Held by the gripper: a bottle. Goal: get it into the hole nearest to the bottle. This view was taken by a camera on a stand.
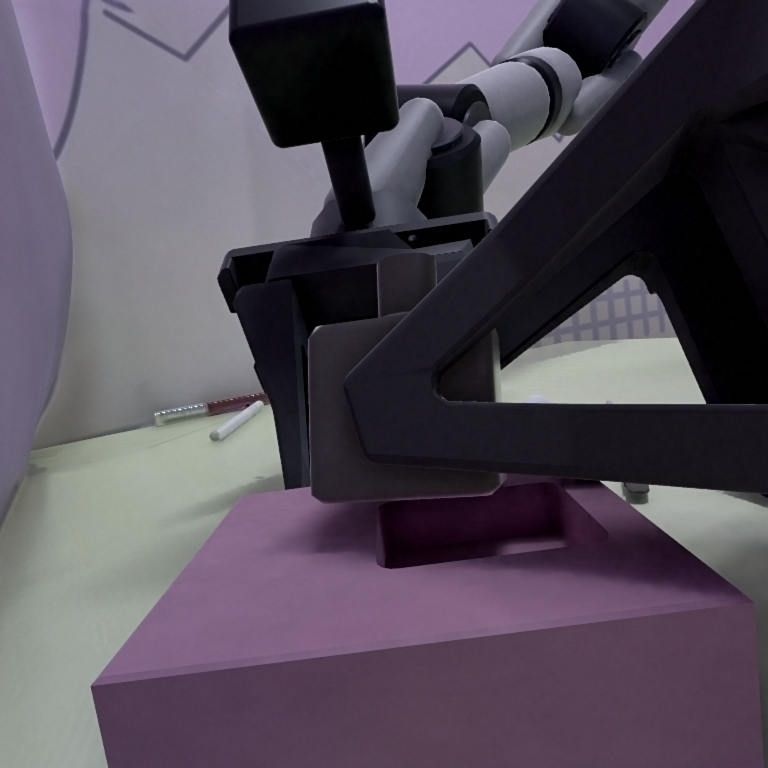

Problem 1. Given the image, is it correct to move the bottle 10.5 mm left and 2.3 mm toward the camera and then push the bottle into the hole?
No. That move goes the wrong way. Swing the bottle's back end 3 degrees left and 15 degrees toward the camera, pivoting on its leading end. Twist it 13 degrees counterclockwise, as seen from its back end. Move the bottle 10.5 mm right and 2.3 mm toward the camera. Then guide it straight in.
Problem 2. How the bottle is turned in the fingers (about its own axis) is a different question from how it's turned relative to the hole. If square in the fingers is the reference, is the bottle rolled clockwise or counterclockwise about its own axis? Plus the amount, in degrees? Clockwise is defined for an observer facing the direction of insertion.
1 degree counterclockwise
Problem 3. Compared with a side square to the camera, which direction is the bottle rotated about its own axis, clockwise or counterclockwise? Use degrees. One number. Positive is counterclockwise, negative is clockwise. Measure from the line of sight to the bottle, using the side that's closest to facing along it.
-12
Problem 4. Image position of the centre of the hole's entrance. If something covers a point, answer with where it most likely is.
[478, 519]
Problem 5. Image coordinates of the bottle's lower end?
[416, 494]
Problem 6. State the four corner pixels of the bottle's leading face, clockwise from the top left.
[306, 505], [355, 494], [508, 486], [500, 495]
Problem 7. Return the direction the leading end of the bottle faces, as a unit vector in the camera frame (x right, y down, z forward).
[0.07, 0.99, -0.14]
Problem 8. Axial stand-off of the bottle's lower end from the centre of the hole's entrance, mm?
4.9 mm
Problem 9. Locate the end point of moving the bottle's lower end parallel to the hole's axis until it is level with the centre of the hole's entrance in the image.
[419, 520]
